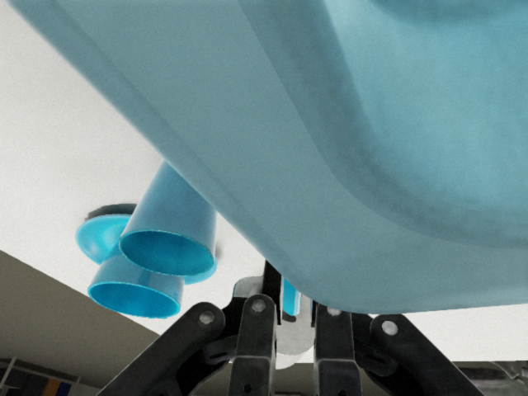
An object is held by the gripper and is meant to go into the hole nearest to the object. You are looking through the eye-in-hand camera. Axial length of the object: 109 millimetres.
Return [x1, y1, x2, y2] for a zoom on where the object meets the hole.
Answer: [230, 240, 330, 340]
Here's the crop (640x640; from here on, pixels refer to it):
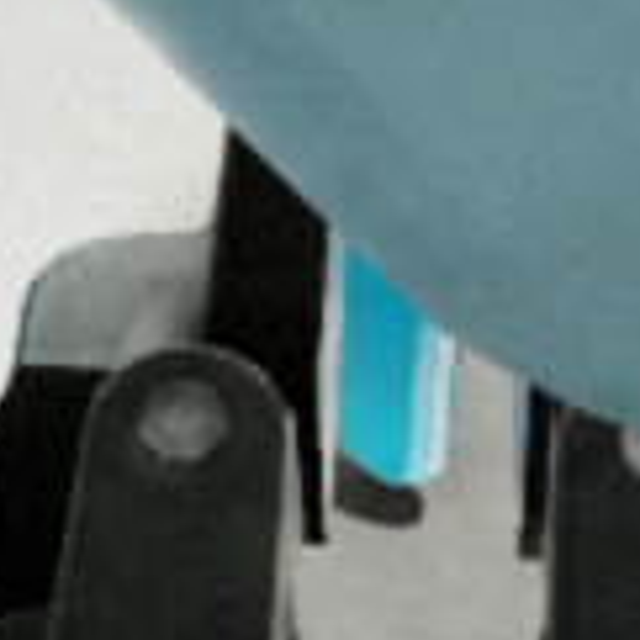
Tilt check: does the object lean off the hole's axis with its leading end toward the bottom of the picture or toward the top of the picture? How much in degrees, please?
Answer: down, 1 deg
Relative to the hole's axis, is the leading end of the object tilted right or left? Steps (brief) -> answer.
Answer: Leading end at (391, 473)
30 mm back along its center line: (398, 358)
If it were straight, that would be at (461, 366)
The difference has a component of 61.3 px left
At about 10.37 px/mm, that's 61.3 / 10.37 = 5.9 mm
Its tail end leans asin(5.9 / 30) = 11° that way, so its leading end points right
Final answer: right
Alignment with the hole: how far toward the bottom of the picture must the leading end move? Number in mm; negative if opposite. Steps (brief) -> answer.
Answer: Leading end at (391, 473), hole at (361, 489)
Gap along the axis ≈ 14.8 mm
Pushed straight in, it lands at (362, 518)
Its miss has a component of 29.2 px toward the bottom of the picture
Scale that way ≈ 9.11 px/mm
Offset = 29.2 / 9.11 = 3.2 mm
Final answer: -3.2
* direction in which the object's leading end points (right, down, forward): [0.04, 0.63, 0.78]
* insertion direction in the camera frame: [-0.16, 0.60, 0.78]
